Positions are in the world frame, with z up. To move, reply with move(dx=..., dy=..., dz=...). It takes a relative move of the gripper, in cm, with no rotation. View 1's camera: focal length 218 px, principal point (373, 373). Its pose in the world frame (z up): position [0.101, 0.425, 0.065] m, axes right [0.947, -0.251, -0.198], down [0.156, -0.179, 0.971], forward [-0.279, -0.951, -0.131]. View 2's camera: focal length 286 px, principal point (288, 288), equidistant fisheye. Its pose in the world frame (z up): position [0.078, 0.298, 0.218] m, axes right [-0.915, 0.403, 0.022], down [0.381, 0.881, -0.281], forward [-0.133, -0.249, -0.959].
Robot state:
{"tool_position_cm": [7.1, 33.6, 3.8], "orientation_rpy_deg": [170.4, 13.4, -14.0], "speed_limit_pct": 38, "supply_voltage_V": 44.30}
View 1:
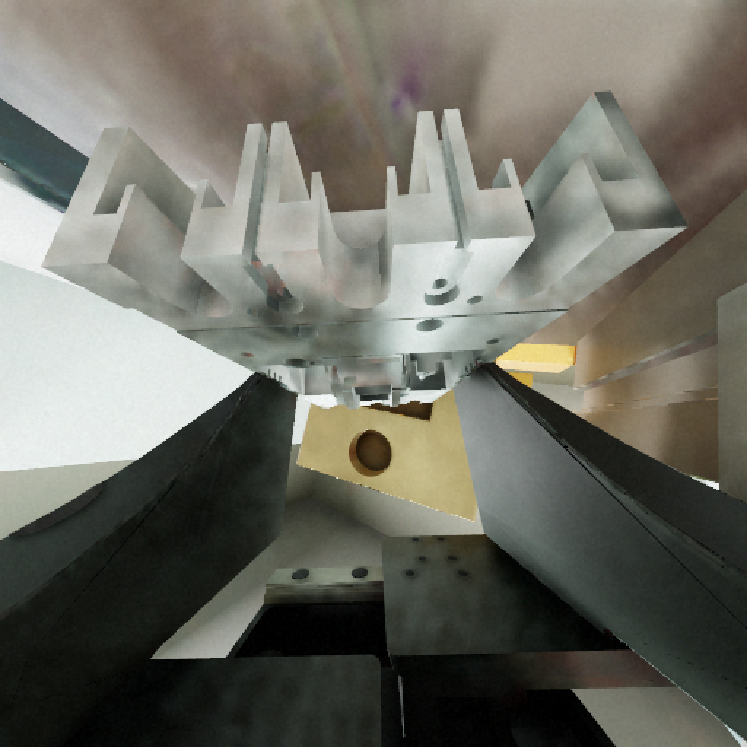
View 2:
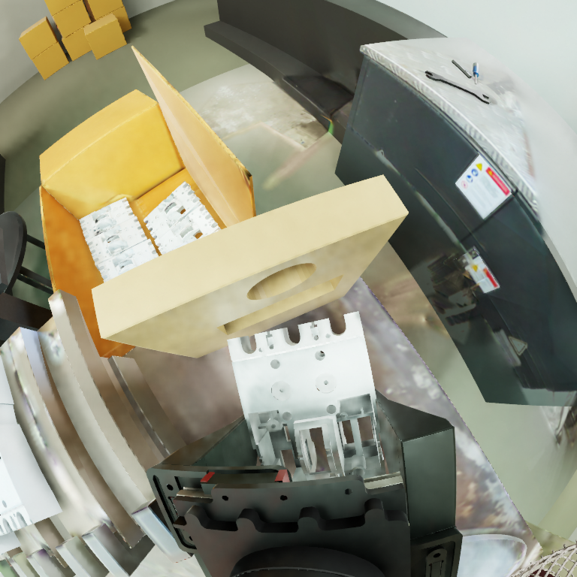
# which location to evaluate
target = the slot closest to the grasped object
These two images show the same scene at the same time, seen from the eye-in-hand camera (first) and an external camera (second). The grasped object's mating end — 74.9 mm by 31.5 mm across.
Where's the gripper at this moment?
[7.1, 33.6, 3.8]
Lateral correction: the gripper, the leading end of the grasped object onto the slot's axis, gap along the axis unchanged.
move(dx=0.3, dy=0.0, dz=0.2)
